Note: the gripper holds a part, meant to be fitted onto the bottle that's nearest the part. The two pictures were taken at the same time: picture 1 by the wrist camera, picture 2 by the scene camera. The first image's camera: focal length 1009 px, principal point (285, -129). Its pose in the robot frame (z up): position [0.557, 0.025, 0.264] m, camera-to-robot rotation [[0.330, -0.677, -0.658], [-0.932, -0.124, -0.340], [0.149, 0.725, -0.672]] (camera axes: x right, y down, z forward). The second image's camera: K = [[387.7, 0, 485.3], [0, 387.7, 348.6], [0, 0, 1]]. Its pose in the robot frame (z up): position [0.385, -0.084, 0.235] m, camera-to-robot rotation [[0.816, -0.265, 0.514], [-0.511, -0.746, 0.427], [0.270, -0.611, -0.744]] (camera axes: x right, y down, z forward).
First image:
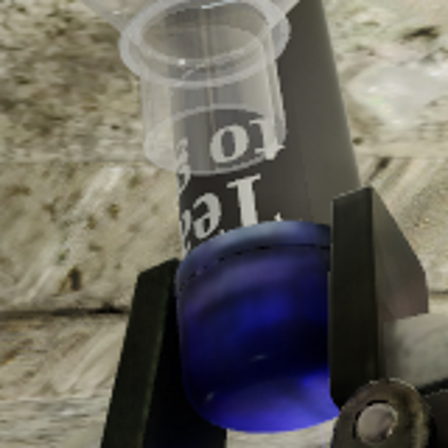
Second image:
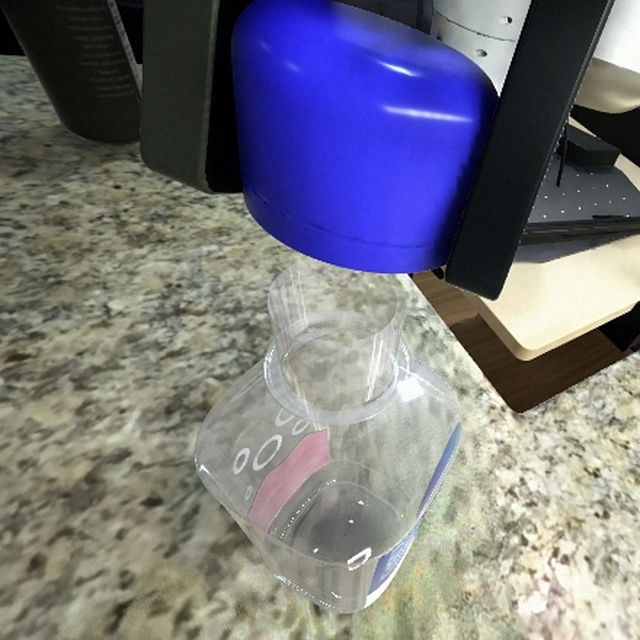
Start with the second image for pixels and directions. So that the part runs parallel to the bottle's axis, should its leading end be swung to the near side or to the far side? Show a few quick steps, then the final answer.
Leading end at (367, 208)
20 mm back along its center line: (385, 42)
If it were straight, that would be at (375, 43)
The difference has a component of 4.9 px to the far side
At about 3.08 px/mm, that's 4.9 / 3.08 = 1.6 mm
Its rear end leans asin(1.6 / 20) = 5° that way, so its leading end points to the near side
Final answer: far side
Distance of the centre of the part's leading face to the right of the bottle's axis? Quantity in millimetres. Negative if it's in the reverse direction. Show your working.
Leading end at (367, 208), bottle at (340, 298)
Gap along the axis ≈ 23.7 mm
Pushed straight on, it lands at (362, 318)
Its miss has a component of 21.9 px right
Scale that way ≈ 5.51 px/mm
Offset = 21.9 / 5.51 = 4.0 mm
Final answer: 4.0
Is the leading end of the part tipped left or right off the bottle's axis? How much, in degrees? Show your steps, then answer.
Leading end at (367, 208)
20 mm back along its center line: (385, 42)
If it were straight, that would be at (375, 43)
The difference has a component of 11.0 px right
At about 9.88 px/mm, that's 11.0 / 9.88 = 1.1 mm
Its rear end leans asin(1.1 / 20) = 3° that way, so its leading end points left
Final answer: left, 3 deg
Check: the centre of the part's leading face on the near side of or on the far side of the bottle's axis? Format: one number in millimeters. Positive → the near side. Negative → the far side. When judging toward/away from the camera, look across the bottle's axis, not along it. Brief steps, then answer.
The second image: leading end at (367, 208), bottle at (340, 298)
The first image: leading end at (270, 269), bottle at (215, 141)
Let g be the gap along the axis, d the offset away from the second image's camera, and s the offset to the right in the second image
s ≈ 4.0 mm
In the second image it looks 13.0 mm out along the axis: 0.7 g + 0.71 d - 0.02 s = 13.0
In the first image it looks 21.0 mm out along the axis: 0.88 g - 0.31 d - 0.36 s = 21.0
Solving: g = 23.7 mm, d = -5.0 mm
Final answer: 5.0
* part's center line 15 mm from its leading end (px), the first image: (281, 364)
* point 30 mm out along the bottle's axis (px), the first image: (235, 315)
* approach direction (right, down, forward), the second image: [-0.27, 0.61, 0.74]
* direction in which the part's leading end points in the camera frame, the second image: [-0.31, 0.67, 0.68]
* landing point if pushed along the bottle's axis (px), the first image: (251, 136)
